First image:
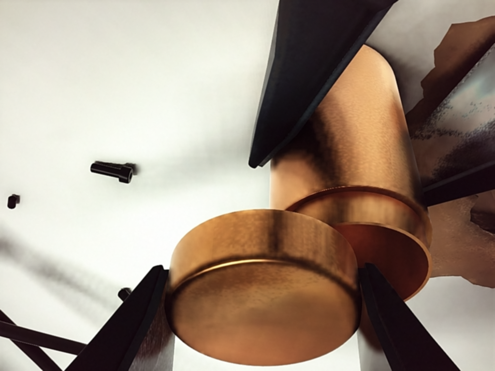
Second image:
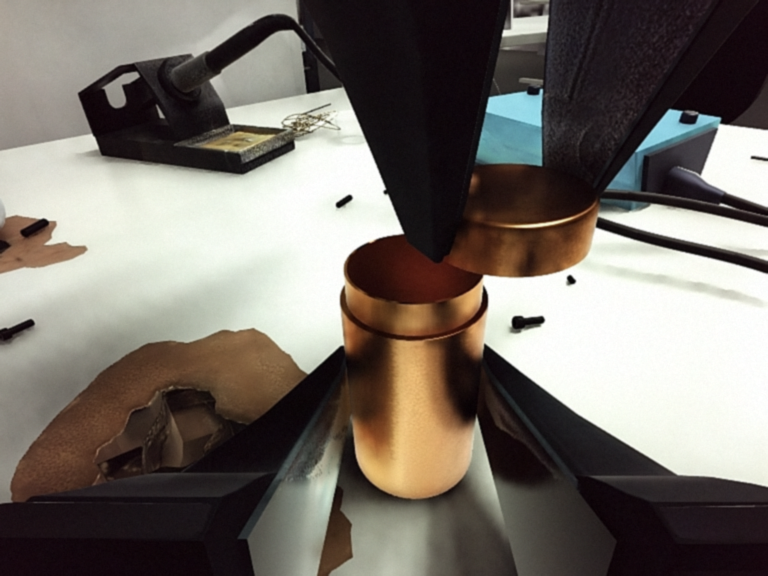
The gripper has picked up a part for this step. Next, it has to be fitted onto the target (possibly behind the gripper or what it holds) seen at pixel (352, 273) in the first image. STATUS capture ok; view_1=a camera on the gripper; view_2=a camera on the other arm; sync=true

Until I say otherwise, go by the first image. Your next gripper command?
Shift the part 16.6 mm to the right and 9.5 mm away from the viewer. Then guide it straight on.
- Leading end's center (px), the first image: (263, 270)
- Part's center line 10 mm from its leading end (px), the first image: (263, 319)
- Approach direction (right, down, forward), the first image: [0.05, -0.70, 0.71]
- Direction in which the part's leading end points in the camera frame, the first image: [0.02, -0.70, 0.71]
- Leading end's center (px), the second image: (504, 236)
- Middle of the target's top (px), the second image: (413, 264)
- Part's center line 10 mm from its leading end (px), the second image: (509, 190)
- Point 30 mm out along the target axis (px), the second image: (413, 121)
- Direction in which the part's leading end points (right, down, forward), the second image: [0.06, 0.83, 0.55]
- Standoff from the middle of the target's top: 6.1 mm
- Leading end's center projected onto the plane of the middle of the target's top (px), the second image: (501, 261)
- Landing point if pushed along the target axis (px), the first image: (264, 244)
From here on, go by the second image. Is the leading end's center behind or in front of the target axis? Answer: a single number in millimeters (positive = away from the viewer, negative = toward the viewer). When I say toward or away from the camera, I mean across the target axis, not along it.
3.3
